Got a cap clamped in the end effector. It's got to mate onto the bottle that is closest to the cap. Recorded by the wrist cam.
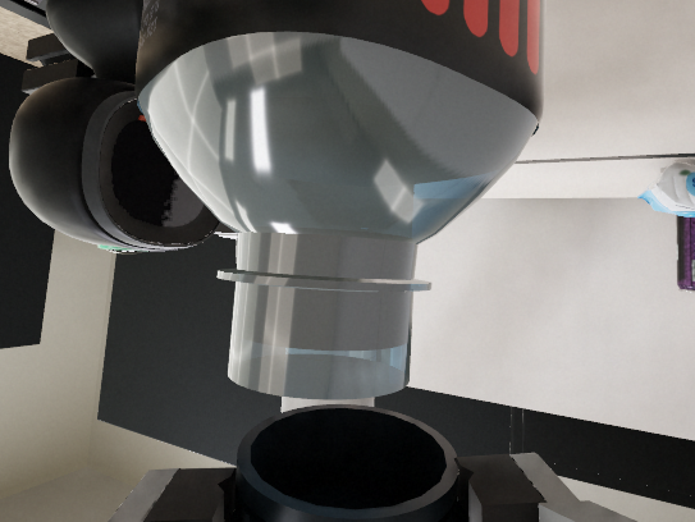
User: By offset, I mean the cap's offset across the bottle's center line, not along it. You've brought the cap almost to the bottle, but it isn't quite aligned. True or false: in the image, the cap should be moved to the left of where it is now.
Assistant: True
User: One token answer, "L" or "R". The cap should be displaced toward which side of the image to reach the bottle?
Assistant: L
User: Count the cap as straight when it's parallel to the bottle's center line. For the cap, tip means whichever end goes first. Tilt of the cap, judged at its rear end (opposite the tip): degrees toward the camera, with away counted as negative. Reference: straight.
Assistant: -6°
